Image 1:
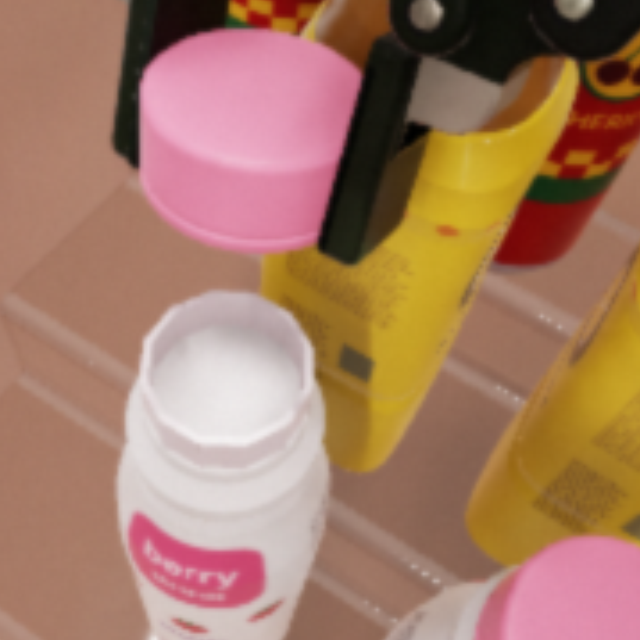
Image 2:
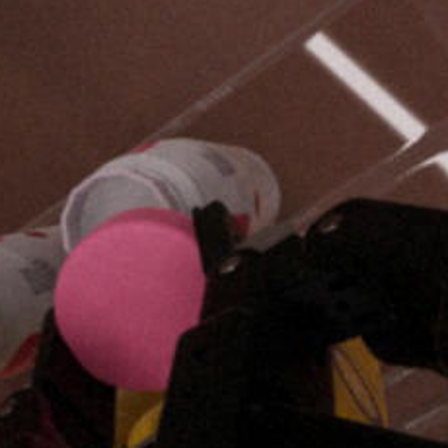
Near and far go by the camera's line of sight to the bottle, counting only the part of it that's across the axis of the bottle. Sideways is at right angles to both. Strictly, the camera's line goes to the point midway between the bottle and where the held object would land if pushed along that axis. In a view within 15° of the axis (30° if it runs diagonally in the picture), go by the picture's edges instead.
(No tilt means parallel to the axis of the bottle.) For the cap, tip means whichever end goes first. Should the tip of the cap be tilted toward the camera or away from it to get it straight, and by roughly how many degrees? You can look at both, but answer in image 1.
Away from the camera, 9°
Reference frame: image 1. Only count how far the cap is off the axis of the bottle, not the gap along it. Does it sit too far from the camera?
Yes.
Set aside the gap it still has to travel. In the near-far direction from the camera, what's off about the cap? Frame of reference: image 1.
It's too far from the camera.
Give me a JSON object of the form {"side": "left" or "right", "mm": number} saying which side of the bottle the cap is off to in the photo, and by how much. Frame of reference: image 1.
{"side": "right", "mm": 3.2}
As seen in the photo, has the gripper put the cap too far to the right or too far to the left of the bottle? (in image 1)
It has put it too far to the right.
